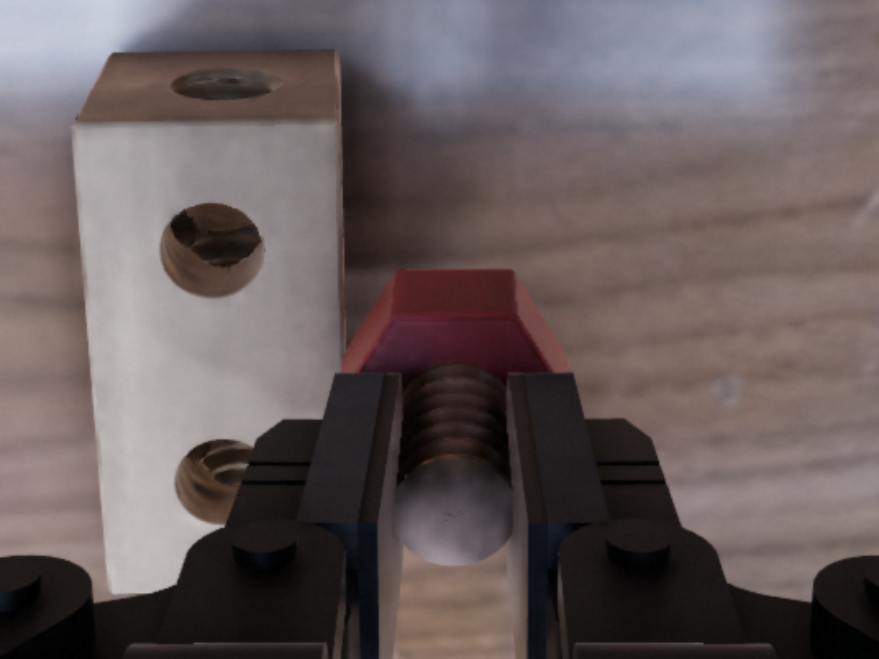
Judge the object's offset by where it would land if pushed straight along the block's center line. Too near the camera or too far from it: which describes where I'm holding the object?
Too near the camera.
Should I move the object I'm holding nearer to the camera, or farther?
I should move it farther.
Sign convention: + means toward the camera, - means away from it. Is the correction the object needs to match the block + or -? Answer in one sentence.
The correction is -.
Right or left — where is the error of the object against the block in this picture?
Right
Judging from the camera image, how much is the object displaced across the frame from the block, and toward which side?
27 mm toward the right
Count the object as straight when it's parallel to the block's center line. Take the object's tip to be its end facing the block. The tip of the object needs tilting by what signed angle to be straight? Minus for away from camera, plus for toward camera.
-2°
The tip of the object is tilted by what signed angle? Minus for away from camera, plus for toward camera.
+2°
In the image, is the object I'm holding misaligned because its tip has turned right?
Yes
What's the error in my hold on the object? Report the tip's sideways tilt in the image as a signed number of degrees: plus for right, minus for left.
4°
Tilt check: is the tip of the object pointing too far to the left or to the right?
right
